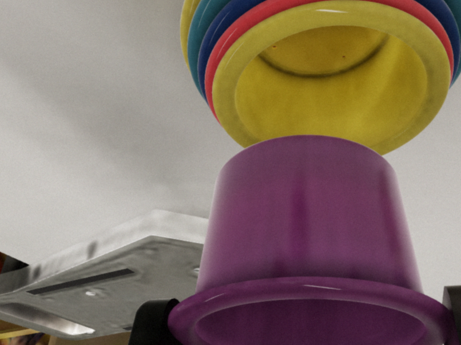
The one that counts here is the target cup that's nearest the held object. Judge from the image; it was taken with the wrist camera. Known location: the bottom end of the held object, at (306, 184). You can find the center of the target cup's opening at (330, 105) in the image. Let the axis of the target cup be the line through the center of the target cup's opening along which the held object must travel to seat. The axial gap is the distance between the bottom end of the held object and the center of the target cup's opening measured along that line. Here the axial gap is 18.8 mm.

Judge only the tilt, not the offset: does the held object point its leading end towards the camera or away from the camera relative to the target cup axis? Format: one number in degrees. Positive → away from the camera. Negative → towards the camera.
1

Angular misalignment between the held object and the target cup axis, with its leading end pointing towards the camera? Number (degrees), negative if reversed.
-1

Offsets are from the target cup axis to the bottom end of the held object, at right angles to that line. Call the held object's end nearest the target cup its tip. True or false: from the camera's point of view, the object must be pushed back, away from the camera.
False

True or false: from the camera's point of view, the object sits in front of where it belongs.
False

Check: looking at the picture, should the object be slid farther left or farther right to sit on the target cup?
Farther right

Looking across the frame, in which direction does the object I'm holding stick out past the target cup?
To the left.

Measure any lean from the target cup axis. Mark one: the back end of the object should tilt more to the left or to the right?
right

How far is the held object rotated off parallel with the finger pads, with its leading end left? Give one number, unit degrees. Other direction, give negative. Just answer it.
0
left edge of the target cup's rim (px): (234, 116)
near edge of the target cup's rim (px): (325, 27)
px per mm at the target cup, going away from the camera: 2.4
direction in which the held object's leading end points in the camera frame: [0.02, -0.76, 0.65]
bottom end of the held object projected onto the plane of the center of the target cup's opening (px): (301, 130)
